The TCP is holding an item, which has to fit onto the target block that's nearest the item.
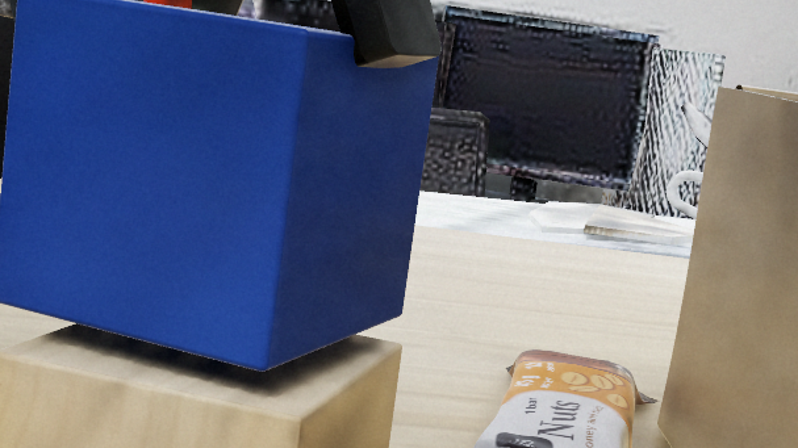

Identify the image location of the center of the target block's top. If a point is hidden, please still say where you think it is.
[218, 346]
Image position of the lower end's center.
[212, 310]
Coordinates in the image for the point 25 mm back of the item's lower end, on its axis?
[229, 170]
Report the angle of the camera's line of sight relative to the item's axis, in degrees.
76
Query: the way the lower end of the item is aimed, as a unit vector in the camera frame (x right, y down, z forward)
[-0.15, 0.98, 0.15]
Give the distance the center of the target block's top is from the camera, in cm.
20.3 cm
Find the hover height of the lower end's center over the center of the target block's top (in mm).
4.5
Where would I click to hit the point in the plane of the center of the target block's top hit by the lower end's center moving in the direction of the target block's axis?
[210, 335]
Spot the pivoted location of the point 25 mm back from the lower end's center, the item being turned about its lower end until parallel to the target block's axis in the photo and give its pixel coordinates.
[228, 170]
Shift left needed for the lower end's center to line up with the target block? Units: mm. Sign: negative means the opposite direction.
-1.6
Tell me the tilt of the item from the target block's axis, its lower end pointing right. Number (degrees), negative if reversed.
0
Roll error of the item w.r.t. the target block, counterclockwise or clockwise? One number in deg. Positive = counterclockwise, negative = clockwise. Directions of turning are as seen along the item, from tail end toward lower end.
-7
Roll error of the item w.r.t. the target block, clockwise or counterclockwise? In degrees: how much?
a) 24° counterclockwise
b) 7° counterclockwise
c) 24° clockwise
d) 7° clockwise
d
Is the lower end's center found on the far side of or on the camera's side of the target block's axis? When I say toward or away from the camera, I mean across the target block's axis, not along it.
Far side
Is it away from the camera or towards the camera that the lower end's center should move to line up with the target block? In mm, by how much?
6.5 mm towards
